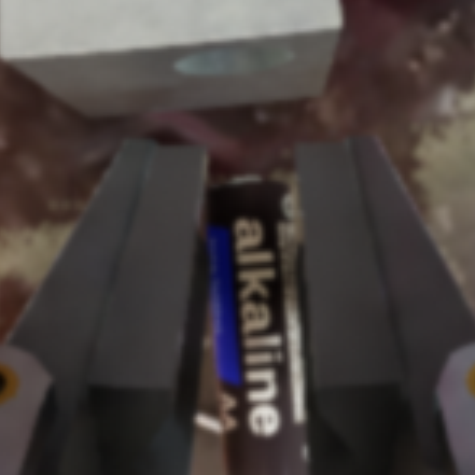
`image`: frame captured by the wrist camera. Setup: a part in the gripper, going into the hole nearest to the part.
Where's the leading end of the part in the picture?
[246, 179]
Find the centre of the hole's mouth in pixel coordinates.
[234, 62]
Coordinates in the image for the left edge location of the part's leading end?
[204, 182]
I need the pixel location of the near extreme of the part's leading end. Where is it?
[246, 172]
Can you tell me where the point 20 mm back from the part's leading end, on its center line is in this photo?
[257, 302]
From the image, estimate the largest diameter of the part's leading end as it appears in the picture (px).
85 px
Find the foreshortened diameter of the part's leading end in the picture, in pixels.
13 px
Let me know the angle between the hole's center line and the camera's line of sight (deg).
77°
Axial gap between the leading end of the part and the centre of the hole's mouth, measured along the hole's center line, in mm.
19.6 mm
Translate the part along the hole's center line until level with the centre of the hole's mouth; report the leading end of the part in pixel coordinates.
[235, 61]
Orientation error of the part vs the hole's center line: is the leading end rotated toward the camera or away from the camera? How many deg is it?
Away, 5°
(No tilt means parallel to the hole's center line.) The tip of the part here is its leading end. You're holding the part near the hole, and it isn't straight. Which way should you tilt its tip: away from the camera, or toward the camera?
toward
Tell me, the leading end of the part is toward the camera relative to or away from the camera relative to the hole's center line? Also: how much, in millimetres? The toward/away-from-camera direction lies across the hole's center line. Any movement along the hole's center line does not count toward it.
Can't tell exactly from this view: probably between 5.0 mm toward and 6.0 mm away. A closer look or another angle would help.
